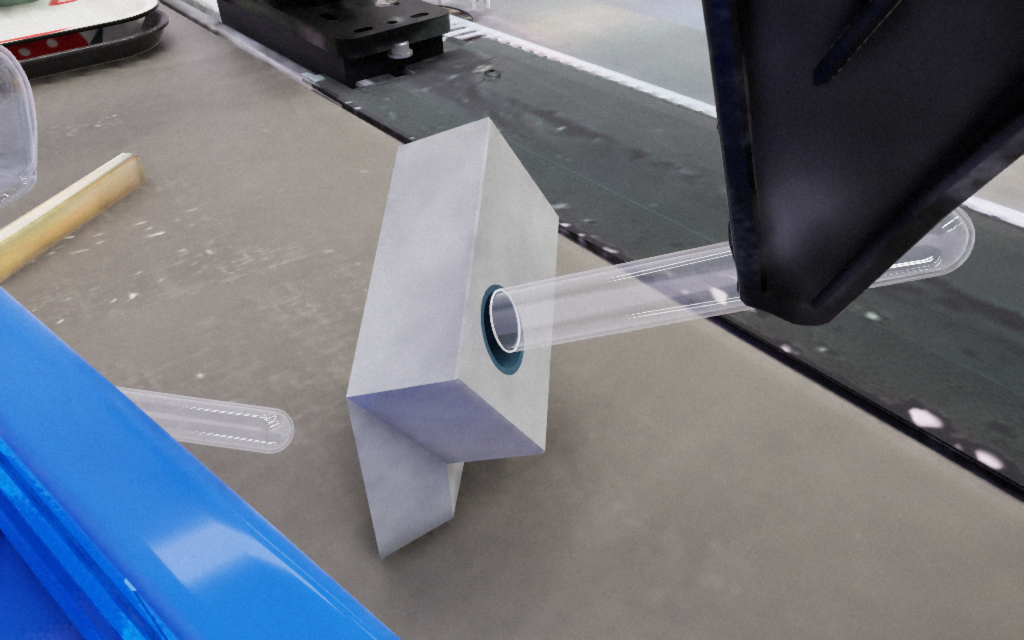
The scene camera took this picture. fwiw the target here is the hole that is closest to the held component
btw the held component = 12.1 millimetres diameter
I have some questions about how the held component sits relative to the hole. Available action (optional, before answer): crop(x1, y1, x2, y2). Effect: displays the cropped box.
crop(370, 180, 730, 540)
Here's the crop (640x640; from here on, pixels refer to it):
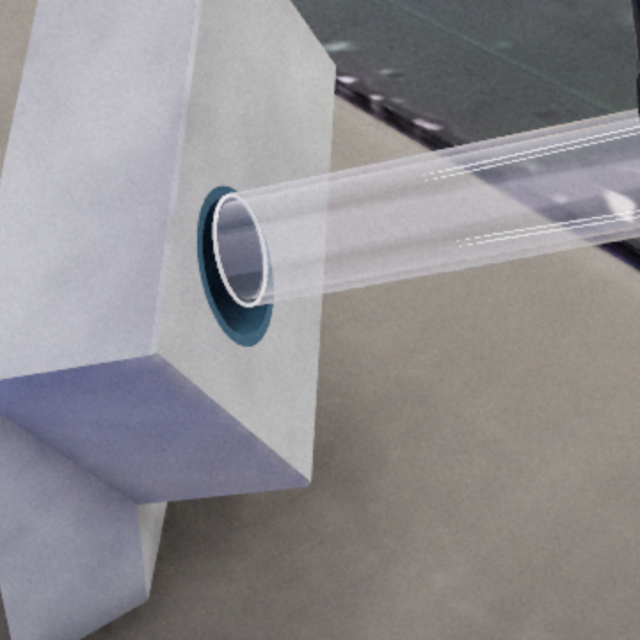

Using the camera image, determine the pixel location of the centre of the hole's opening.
x=237, y=265

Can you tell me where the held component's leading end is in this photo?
x=239, y=250

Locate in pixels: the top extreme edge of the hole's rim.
x=223, y=196

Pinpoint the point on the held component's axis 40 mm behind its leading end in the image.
x=624, y=175

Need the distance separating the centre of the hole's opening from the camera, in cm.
14.6 cm

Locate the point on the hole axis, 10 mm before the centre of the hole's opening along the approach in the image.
x=320, y=250

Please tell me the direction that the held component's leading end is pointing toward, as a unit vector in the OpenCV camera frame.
[-0.89, 0.17, 0.41]

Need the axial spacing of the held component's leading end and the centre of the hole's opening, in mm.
3 mm

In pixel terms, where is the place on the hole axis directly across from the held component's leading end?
x=259, y=261

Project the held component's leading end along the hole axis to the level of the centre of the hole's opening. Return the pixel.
x=216, y=255

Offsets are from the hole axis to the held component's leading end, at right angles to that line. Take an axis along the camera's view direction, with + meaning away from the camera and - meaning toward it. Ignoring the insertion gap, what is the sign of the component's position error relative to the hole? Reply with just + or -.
-

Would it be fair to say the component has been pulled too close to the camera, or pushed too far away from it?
pulled

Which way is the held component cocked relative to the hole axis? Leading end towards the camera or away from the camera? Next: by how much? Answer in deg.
Towards, 1°
